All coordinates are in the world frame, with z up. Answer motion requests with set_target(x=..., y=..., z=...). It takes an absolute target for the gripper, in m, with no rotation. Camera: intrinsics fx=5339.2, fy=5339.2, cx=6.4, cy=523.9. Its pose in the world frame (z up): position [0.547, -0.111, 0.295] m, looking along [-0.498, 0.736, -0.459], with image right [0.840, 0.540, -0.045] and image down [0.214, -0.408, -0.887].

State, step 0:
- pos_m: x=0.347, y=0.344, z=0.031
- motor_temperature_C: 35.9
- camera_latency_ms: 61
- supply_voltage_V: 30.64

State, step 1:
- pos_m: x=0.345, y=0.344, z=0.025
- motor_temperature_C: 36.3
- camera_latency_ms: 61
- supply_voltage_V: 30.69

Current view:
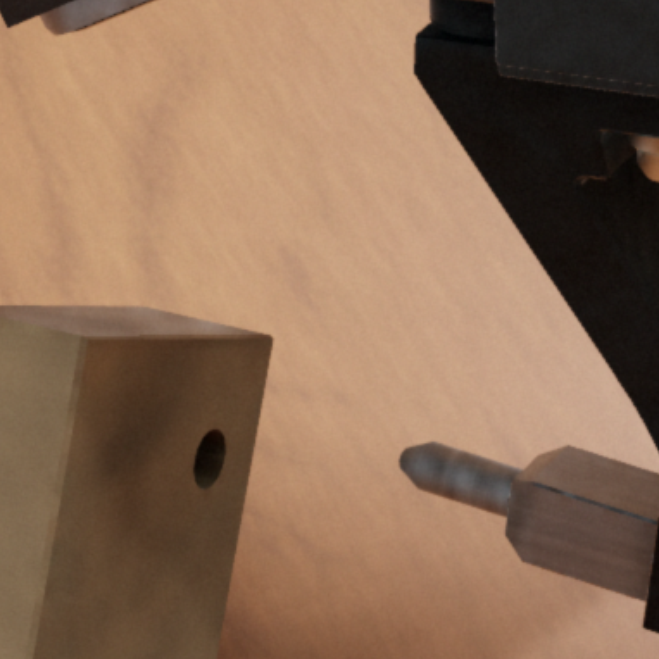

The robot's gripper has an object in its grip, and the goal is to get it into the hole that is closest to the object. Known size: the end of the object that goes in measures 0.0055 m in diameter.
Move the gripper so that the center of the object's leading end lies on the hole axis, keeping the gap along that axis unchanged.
set_target(x=0.345, y=0.340, z=0.021)

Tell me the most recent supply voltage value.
30.69 V

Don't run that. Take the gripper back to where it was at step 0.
set_target(x=0.347, y=0.344, z=0.031)
